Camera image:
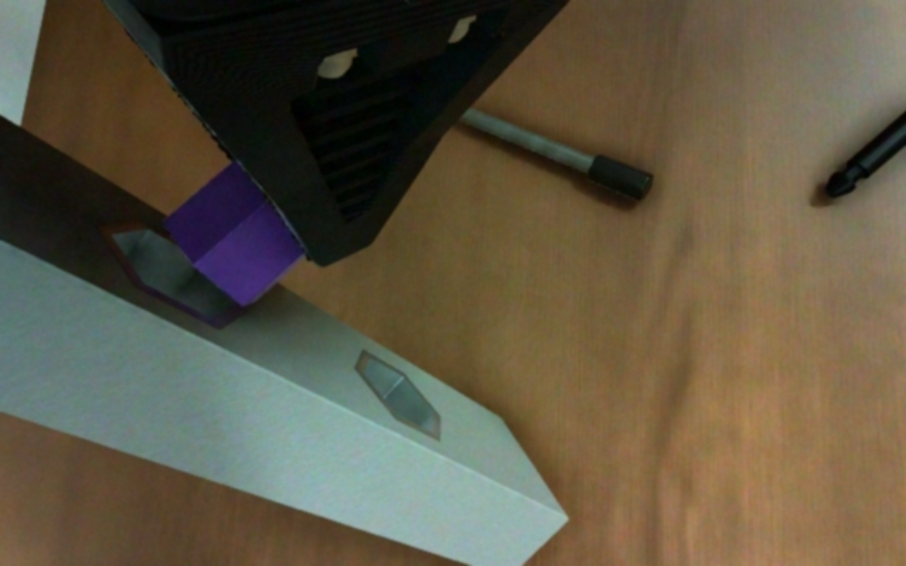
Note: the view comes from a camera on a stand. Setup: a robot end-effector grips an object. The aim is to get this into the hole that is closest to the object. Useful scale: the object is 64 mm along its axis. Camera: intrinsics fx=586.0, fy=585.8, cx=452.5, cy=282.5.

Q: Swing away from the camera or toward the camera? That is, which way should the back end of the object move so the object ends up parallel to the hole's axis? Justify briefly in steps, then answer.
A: If it were straight, the object would be seen about 70° from end-on
It's seen about 79° from end-on
Its back end leans 79 - 70 = 9° away from the camera, so its leading end points toward the camera
So: toward

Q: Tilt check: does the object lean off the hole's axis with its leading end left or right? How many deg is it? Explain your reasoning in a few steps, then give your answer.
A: Leading end at [210, 264]
10 mm back along its center line: [244, 235]
If it were straight, that would be at [238, 232]
The difference has a component of 6.4 px right
At about 4.57 px/mm, that's 6.4 / 4.57 = 1.4 mm
Its back end leans asin(1.4 / 10) = 8° that way, so its leading end points left
So: left, 8°

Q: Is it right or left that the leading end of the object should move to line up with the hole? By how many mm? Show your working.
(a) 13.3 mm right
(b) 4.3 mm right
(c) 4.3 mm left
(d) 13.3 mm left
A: Leading end at [210, 264], hole at [178, 271]
Gap along the axis ≈ 4.0 mm
Pushed straight in, it lands at [199, 277]
Its miss has a component of 20.4 px right
Scale that way ≈ 4.69 px/mm
Offset = 20.4 / 4.69 = 4.3 mm
So: c

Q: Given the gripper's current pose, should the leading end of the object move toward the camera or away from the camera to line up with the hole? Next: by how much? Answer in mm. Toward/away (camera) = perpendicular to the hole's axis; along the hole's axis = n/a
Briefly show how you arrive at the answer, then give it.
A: Leading end at [210, 264], hole at [178, 271]
Gap along the axis ≈ 4.0 mm
Pushed straight in, it lands at [199, 277]
Its miss has a component of 7.9 px away from the camera
Scale that way ≈ 1.71 px/mm
Offset = 7.9 / 1.71 = 4.6 mm
So: toward, 4.6 mm

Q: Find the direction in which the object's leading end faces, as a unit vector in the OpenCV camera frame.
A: [-0.74, 0.67, -0.08]

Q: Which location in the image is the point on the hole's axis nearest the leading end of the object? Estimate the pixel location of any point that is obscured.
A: [189, 258]
